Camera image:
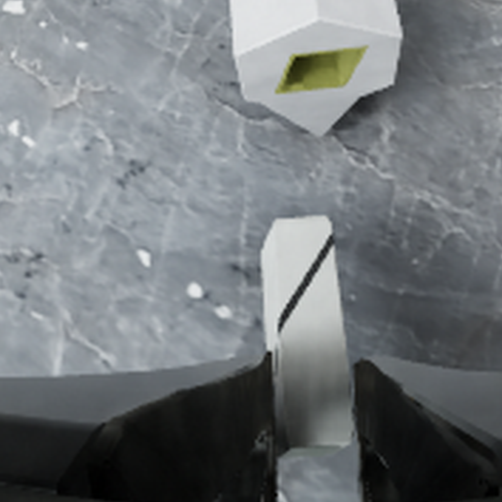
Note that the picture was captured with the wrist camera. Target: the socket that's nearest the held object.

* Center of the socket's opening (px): (319, 71)
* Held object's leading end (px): (294, 229)
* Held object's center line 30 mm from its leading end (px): (308, 391)
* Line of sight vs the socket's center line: 60.4°
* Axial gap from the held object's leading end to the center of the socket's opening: 28.3 mm
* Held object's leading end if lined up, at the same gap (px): (339, 214)
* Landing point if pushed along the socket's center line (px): (279, 89)

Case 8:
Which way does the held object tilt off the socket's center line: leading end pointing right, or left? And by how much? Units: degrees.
Right, 0.8°

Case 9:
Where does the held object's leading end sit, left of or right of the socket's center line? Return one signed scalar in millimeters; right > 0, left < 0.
-8.0

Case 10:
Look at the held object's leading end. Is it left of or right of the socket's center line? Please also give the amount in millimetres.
Left, 8.0 mm

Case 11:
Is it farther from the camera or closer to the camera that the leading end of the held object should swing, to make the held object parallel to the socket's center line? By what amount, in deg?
Closer, 13.0°

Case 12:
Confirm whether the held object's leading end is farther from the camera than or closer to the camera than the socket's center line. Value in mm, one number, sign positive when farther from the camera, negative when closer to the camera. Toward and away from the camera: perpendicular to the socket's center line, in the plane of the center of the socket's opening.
+5.2

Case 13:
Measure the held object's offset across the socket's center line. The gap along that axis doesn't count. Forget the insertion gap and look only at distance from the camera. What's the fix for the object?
Move it toward the camera.
